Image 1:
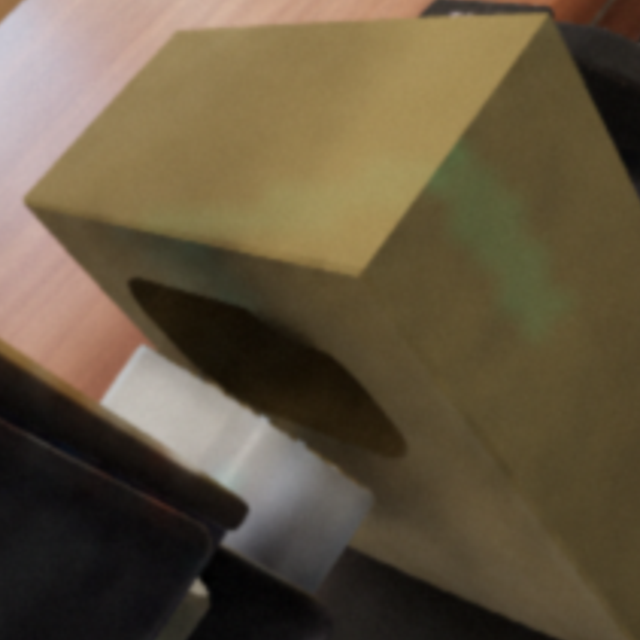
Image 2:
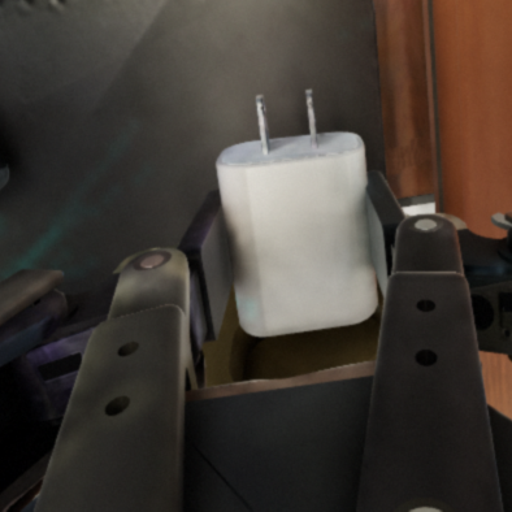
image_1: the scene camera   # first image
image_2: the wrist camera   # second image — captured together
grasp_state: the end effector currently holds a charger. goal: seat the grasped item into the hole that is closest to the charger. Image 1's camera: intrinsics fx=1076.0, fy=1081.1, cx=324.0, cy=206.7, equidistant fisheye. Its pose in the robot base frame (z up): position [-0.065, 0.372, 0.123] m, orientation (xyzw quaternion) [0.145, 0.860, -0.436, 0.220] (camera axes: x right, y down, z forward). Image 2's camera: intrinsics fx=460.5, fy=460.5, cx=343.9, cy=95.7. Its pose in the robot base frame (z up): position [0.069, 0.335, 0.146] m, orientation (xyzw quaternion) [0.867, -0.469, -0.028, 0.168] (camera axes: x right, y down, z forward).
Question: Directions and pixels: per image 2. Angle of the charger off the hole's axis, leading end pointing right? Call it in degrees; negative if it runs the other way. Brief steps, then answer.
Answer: Leading end at (309, 304)
50 mm back along its center line: (289, 136)
If it were straight, that would be at (265, 150)
The difference has a component of 28.0 px right
At about 3.91 px/mm, that's 28.0 / 3.91 = 7.2 mm
Its back end leans asin(7.2 / 50) = 8° that way, so its leading end points left
So: -8
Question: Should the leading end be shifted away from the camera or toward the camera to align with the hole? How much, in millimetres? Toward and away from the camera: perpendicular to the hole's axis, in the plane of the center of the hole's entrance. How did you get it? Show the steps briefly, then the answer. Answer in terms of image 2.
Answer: Image 2: leading end at (309, 304), hole at (306, 333)
Image 1: leading end at (254, 416), hole at (259, 366)
Let g be the gap along the axis, d the offset away from image 2's camera, and s the offset to the right in image 2
s ≈ 2.9 mm
In image 2 it looks 6.7 mm out along the axis: 0.71 g + 0.7 d - 0.01 s = 6.7
In image 1 it looks 3.3 mm across the axis (right is positive): 0.89 d - 0.46 s = 3.3
Solving: g = 4.3 mm, d = 5.2 mm
So: 5.2 mm toward
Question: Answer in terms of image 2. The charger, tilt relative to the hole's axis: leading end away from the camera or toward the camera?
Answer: toward
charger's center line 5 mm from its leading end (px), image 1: (232, 449)
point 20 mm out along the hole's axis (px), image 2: (289, 276)
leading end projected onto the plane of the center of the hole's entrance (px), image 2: (312, 315)
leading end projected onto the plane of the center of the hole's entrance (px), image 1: (273, 390)
